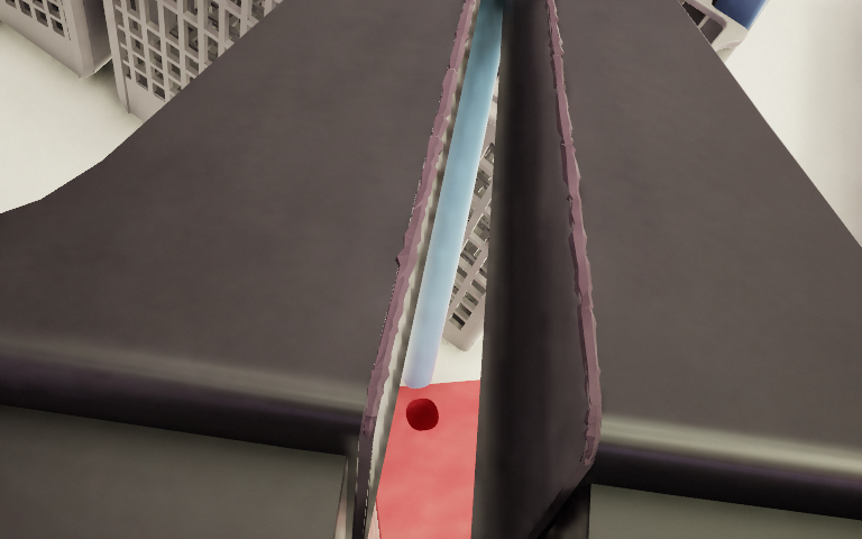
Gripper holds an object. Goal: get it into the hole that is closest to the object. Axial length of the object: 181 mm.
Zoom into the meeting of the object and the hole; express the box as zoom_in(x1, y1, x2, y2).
zoom_in(360, 320, 500, 460)
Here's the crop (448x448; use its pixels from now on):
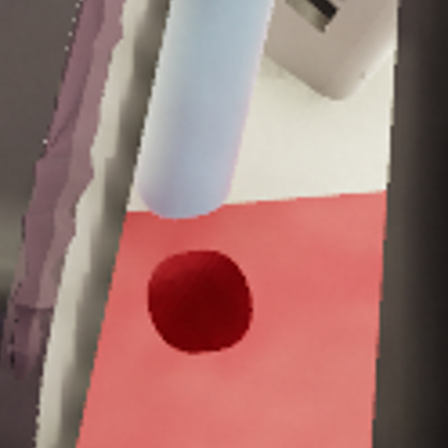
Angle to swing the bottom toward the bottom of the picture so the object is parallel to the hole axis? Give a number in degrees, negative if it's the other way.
0
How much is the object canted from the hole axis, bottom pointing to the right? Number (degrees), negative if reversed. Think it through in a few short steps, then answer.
Bottom at (182, 178)
30 mm back along its center line: (208, 42)
If it were straight, that would be at (265, 41)
The difference has a component of 55.9 px to the left
At about 14.33 px/mm, that's 55.9 / 14.33 = 3.9 mm
Its top leans asin(3.9 / 30) = 7° that way, so its bottom points to the right
=> 7
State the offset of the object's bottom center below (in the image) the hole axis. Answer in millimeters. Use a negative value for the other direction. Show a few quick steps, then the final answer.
Bottom at (182, 178), hole at (199, 301)
Gap along the axis ≈ 9.7 mm
Pushed straight in, it lands at (159, 215)
Its miss has a component of 83.3 px toward the top of the picture
Scale that way ≈ 11.99 px/mm
Offset = 83.3 / 11.99 = 6.9 mm
=> -6.9
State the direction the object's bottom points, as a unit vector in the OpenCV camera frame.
[-0.07, 0.42, 0.91]
